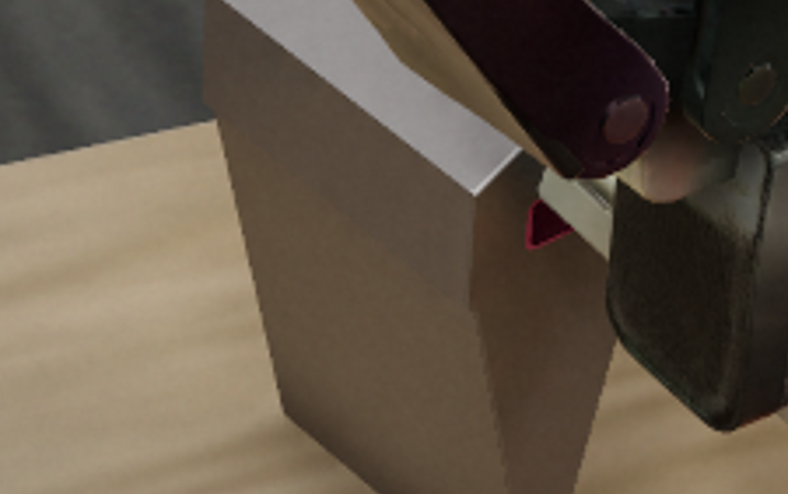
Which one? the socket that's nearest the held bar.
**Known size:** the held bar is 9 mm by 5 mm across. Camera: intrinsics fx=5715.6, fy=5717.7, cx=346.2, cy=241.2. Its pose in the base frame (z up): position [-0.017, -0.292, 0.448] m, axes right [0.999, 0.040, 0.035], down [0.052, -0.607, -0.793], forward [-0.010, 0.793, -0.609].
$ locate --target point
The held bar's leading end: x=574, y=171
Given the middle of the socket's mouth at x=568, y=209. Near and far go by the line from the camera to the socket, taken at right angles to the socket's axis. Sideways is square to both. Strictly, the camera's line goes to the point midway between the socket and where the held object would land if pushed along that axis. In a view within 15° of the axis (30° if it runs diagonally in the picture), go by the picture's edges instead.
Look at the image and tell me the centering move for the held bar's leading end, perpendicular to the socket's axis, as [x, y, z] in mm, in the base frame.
[-0.1, -0.1, -5.0]
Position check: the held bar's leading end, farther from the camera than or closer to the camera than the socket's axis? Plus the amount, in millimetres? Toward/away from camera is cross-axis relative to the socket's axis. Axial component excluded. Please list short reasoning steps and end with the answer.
Leading end at x=574, y=171, socket at x=568, y=209
Gap along the axis ≈ 0.4 mm
Pushed straight in, it lands at x=572, y=169
Its miss has a component of 21.4 px closer to the camera
Scale that way ≈ 5.87 px/mm
Offset = 21.4 / 5.87 = 3.6 mm
=> Closer, 3.6 mm
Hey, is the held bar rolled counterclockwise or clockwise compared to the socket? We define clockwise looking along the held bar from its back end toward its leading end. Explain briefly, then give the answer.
Across its leading end, its midline runs from x=567, y=192 to x=582, y=150
Matched to the socket, that would run from x=572, y=191 to x=576, y=152
So it's rolled about 17° clockwise
=> Clockwise
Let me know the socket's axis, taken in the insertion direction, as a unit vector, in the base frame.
[-0.65, 0.76, 0.00]
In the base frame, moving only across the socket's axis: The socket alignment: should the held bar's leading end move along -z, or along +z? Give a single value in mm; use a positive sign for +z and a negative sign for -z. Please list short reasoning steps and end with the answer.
Move down in the image ≈ 3.4 mm, along [-0.57, -0.48, -0.67]
Move farther from the camera ≈ 3.6 mm, along [0.51, 0.43, -0.74]
z: 3.4 × -0.67 + 3.6 × -0.74 = -4.9 mm
=> -4.9
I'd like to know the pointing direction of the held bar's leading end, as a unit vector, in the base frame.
[-0.59, 0.80, 0.03]
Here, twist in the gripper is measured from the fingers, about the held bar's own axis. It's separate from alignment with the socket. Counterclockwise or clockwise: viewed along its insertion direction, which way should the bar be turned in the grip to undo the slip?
It should be turned counterclockwise in the grip.
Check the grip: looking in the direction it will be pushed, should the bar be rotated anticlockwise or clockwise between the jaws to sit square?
It should be rotated anticlockwise between the jaws.
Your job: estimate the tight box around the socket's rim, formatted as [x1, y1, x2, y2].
[529, 170, 606, 248]
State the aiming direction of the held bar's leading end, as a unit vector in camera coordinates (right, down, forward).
[-0.56, -0.54, 0.63]
